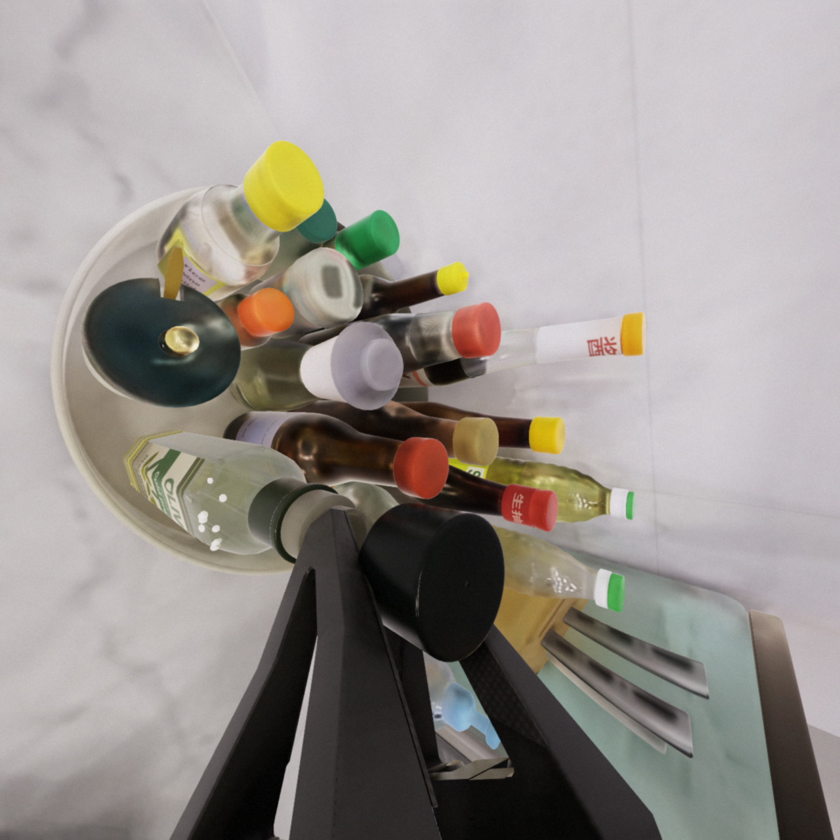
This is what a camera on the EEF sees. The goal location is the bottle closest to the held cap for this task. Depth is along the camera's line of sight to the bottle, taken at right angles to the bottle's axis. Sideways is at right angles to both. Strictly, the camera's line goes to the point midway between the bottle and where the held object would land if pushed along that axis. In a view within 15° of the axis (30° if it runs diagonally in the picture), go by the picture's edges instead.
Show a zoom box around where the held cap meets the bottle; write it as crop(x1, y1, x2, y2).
crop(270, 410, 560, 700)
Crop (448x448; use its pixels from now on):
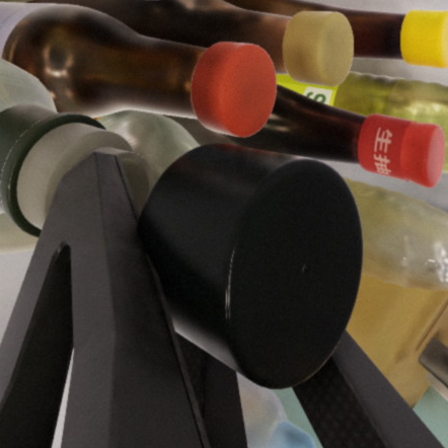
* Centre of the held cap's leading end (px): [207, 231]
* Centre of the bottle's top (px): [120, 197]
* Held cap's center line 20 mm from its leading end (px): [295, 264]
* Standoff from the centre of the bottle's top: 26.2 mm
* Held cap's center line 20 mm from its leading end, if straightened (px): [305, 273]
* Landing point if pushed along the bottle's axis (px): [116, 192]
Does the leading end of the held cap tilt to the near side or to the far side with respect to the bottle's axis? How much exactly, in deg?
Far side, 9°
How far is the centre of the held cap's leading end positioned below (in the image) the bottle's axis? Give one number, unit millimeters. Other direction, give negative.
-0.6
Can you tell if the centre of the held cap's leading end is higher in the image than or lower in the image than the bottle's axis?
Higher
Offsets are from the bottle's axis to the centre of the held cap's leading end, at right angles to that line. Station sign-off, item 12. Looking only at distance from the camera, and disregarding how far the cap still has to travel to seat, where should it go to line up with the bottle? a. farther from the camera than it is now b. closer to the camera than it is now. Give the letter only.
a
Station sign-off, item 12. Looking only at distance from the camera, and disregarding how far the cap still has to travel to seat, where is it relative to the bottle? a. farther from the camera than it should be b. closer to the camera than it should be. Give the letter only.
b
